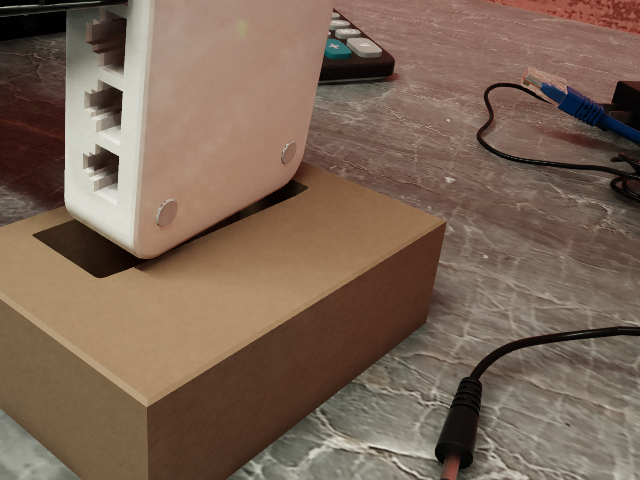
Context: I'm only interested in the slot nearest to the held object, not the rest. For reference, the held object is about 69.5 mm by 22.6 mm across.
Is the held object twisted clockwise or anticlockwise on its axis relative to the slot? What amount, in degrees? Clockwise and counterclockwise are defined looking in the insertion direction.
Anticlockwise, 7°
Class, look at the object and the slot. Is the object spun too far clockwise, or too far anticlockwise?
anticlockwise
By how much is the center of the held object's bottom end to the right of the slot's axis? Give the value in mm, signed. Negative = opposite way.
+3
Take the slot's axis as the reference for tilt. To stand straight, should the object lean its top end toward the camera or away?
away
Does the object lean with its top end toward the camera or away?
toward
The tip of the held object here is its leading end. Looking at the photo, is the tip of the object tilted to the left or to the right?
To the left.
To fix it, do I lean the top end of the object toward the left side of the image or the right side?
Left side
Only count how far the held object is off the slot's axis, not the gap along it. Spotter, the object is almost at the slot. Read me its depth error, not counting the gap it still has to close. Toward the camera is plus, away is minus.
+1 mm
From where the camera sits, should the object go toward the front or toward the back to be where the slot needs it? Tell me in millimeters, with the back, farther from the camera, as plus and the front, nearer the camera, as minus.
+1 mm
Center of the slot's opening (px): (185, 209)
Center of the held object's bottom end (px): (194, 202)
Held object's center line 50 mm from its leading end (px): (217, 16)
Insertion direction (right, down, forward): [-0.10, 0.87, 0.48]
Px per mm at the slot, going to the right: 3.8
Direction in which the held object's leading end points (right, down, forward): [-0.19, 0.83, 0.53]
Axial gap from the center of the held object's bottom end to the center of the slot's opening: 3 mm
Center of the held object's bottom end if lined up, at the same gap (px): (185, 200)
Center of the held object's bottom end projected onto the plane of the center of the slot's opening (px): (194, 211)
